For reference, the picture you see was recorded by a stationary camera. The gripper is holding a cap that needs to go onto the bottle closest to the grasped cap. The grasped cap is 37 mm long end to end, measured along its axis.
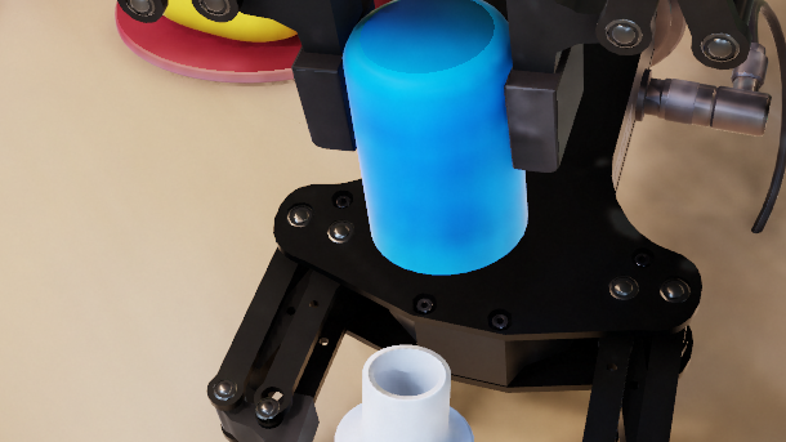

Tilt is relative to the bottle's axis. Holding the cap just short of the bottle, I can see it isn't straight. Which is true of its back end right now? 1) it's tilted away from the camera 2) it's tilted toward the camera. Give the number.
2

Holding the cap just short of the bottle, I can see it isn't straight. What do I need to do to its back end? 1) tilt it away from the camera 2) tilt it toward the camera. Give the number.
1

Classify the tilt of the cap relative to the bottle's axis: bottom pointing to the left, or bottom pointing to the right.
Right

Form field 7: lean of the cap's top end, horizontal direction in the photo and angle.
Left, 7°

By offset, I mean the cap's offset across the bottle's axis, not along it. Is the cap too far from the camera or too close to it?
Too close to the camera, by 1.6 mm.

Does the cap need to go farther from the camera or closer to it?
Farther from the camera, by 1.6 mm.

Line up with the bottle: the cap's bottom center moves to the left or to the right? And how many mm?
6.1 mm left

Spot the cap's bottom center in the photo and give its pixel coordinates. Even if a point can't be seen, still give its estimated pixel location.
x=448, y=220

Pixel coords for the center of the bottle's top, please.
x=406, y=373

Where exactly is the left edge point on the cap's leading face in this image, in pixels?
x=370, y=224

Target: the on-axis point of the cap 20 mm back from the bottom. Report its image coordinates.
x=437, y=125

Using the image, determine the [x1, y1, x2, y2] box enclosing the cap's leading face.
[371, 169, 527, 274]

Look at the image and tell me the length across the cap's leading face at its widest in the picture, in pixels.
157

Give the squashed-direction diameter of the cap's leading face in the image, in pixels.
104

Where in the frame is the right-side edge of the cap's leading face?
x=528, y=215

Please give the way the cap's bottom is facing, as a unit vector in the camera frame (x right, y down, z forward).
[0.15, 0.71, 0.69]

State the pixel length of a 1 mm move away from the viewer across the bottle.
3.7

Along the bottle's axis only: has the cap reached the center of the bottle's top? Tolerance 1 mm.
No

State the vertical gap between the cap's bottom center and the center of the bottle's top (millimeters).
35.7

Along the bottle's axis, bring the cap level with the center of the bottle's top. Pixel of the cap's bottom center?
x=440, y=381

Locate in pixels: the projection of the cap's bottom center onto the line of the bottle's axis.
x=411, y=213

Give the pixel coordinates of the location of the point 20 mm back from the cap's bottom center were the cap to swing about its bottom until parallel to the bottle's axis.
x=453, y=116
